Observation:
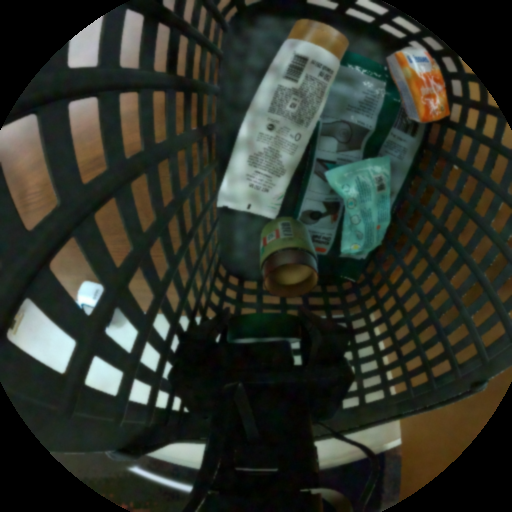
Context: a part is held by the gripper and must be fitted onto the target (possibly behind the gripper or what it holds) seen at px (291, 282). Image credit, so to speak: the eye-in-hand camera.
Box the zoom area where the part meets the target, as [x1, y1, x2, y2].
[170, 180, 360, 370]
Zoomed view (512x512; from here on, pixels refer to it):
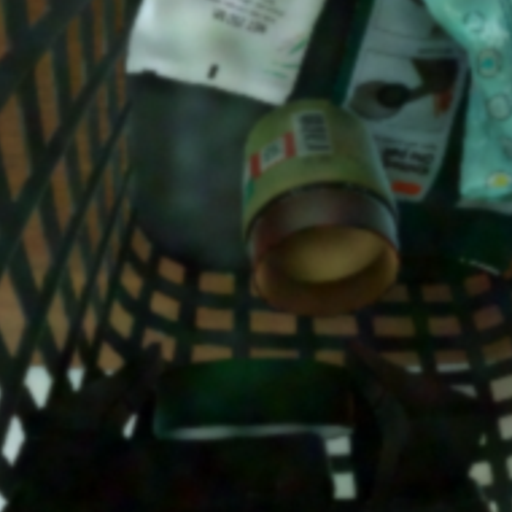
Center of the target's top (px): (327, 275)
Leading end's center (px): (253, 381)
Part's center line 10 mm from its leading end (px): (254, 409)
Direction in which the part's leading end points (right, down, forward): [-0.01, -0.85, 0.53]
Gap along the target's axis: 0.0433 m
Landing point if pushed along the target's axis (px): (251, 283)
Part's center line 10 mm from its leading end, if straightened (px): (253, 407)

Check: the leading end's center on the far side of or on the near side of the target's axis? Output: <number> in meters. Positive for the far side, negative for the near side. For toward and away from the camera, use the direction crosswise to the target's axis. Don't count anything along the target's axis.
+0.0012

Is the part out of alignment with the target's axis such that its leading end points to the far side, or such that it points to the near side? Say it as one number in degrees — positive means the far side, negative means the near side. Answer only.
-15

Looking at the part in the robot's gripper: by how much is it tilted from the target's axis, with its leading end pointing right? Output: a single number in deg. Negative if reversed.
+1

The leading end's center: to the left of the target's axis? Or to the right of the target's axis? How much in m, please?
0.0299 m left

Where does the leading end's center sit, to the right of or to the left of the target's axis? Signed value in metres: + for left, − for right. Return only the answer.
+0.0299
